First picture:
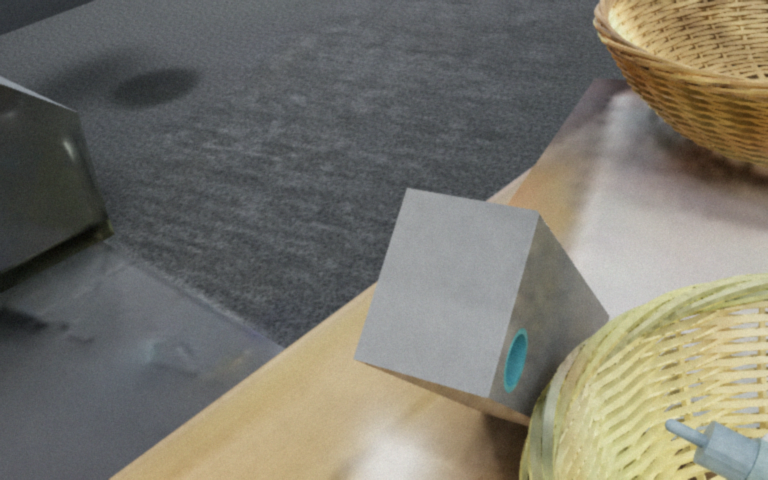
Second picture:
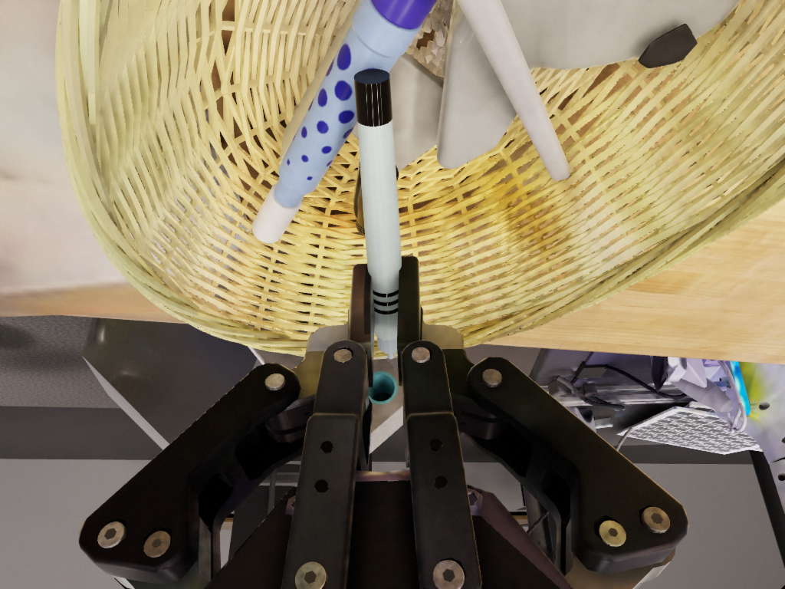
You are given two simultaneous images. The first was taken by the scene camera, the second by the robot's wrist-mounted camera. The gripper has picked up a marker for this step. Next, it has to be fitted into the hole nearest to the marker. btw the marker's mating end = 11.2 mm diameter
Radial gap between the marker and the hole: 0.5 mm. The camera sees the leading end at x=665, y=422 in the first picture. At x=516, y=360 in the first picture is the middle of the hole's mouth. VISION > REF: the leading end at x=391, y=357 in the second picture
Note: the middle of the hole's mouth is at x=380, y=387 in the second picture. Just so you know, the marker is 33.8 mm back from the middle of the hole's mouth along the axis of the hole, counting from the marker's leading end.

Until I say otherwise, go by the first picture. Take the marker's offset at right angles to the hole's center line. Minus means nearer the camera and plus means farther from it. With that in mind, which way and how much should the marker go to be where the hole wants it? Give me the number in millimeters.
+3 mm
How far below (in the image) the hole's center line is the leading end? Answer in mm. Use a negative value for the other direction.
+4
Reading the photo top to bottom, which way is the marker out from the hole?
Toward the bottom
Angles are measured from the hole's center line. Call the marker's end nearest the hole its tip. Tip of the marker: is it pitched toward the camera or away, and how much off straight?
Toward, 14°
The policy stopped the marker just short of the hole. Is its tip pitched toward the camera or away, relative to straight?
Its tip is pitched toward the camera.
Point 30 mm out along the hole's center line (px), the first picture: x=652, y=396
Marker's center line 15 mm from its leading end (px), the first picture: x=738, y=458
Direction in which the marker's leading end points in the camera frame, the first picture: [-0.87, -0.43, 0.24]
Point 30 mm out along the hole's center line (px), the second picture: x=377, y=364
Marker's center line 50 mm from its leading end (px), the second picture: x=384, y=257
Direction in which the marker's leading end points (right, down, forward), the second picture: [0.04, 0.71, 0.70]
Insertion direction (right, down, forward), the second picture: [0.02, 0.45, 0.89]
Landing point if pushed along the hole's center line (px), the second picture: x=392, y=385
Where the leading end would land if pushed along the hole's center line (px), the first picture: x=507, y=378
